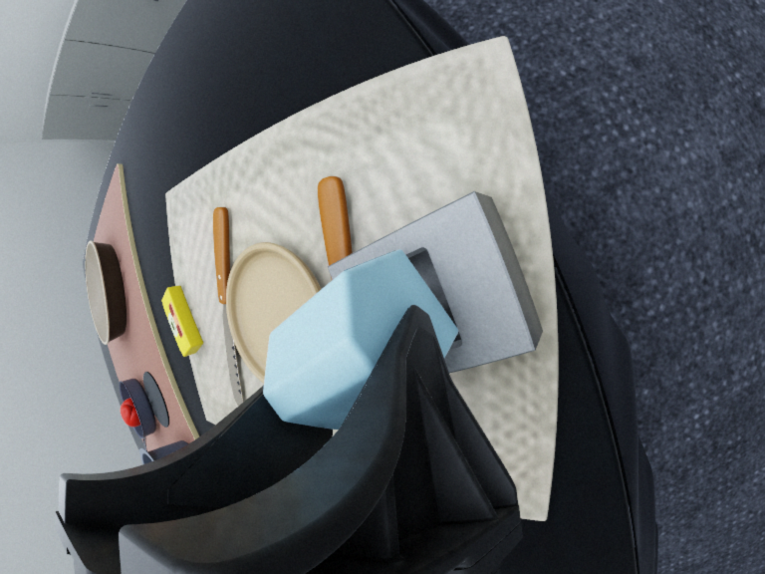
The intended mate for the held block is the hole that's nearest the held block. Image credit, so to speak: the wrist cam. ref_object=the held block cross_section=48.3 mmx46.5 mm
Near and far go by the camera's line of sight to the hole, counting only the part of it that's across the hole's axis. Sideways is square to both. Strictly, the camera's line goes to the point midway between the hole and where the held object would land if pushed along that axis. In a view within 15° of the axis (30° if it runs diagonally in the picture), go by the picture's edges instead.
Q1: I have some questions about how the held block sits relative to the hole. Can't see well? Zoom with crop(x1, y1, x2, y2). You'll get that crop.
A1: crop(250, 160, 540, 450)
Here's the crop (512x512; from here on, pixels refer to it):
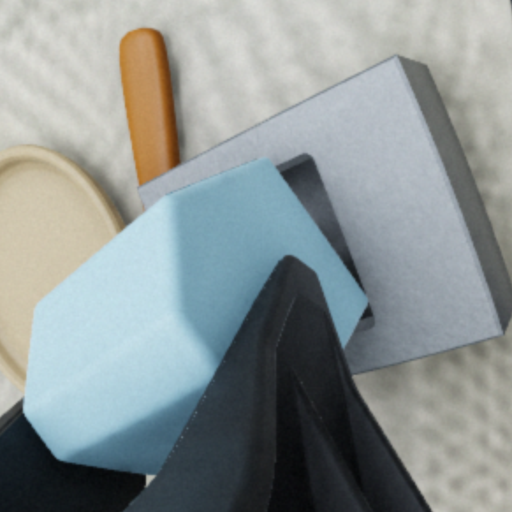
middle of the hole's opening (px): [271, 265]
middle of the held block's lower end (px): [255, 271]
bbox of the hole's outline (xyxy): [177, 150, 377, 364]
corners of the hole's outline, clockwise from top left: [177, 211], [310, 150], [377, 327], [236, 364]
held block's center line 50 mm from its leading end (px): [171, 343]
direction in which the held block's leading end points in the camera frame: [0.38, -0.23, 0.89]
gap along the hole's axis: 8.3 mm
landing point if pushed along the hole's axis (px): [270, 265]
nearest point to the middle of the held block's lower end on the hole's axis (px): [256, 272]

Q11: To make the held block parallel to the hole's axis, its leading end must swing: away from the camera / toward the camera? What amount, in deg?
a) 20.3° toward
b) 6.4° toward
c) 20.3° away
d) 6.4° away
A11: b

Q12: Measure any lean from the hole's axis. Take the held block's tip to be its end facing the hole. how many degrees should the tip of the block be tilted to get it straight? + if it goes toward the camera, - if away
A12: +6.4°

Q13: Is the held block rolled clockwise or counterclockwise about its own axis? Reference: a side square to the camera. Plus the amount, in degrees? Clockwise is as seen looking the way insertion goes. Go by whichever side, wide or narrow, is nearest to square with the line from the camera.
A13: clockwise, 6.0°

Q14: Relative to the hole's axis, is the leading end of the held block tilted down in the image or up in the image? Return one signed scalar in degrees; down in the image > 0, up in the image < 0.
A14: -7.7

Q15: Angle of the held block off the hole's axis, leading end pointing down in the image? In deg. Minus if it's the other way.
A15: -7.7

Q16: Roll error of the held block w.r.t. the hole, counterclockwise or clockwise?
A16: counterclockwise

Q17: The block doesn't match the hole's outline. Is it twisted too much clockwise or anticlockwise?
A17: anticlockwise

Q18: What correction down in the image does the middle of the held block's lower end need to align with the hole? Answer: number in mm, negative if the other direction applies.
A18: +0.3

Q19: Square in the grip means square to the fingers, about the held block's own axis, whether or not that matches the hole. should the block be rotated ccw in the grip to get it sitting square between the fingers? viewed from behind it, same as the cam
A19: no

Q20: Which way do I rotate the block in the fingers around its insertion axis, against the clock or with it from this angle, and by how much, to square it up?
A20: With the clock, 12.6°
